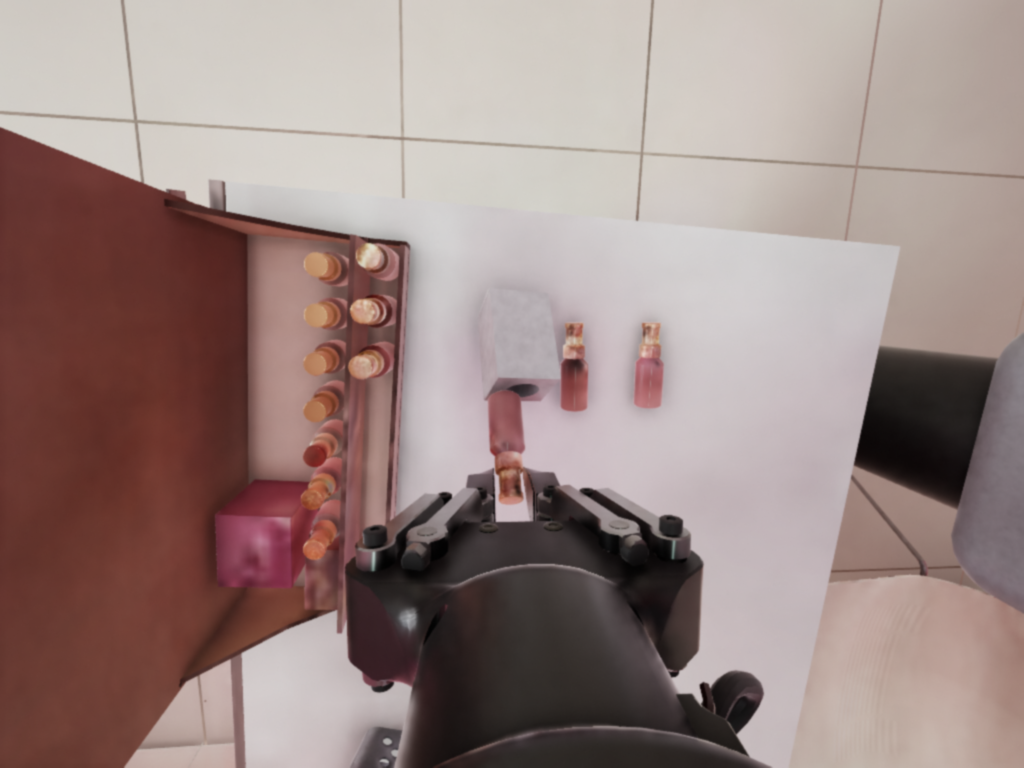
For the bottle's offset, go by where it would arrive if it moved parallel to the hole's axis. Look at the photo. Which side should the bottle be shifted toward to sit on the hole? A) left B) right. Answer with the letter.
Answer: B
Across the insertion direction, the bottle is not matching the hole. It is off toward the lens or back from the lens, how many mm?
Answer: Toward the lens, 2.9 mm.
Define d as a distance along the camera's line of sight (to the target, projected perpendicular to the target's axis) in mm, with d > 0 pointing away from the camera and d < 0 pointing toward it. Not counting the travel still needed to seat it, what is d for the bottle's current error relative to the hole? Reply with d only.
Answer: -2.9
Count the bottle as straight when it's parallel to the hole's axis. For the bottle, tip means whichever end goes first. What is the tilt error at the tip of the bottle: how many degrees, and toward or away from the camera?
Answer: 10° away from the camera
